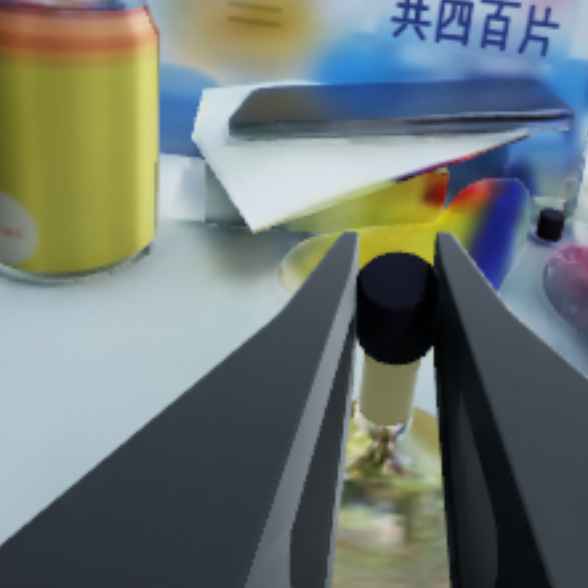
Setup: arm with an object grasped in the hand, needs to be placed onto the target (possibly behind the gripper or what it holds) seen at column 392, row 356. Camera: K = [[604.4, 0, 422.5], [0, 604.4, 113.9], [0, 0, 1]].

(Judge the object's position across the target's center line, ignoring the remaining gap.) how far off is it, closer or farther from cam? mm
closer, 5 mm
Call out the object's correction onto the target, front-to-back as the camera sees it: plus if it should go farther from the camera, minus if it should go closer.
+5 mm
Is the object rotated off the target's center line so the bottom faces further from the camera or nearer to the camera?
Further
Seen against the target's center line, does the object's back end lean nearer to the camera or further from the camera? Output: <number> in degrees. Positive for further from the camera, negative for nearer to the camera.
-13.5
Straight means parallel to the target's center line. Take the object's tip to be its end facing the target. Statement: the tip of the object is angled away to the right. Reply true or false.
true
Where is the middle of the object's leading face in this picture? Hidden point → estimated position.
[396, 332]
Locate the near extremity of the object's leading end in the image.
[392, 367]
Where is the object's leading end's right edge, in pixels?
[437, 335]
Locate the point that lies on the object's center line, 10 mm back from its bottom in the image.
[397, 294]
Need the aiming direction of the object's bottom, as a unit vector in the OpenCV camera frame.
[-0.04, 0.86, 0.51]
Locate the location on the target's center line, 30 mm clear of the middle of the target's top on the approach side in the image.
[412, 222]
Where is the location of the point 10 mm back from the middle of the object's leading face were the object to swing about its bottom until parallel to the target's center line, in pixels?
[403, 285]
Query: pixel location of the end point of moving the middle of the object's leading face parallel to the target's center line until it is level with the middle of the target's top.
[390, 374]
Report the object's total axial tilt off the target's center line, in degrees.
14.2°
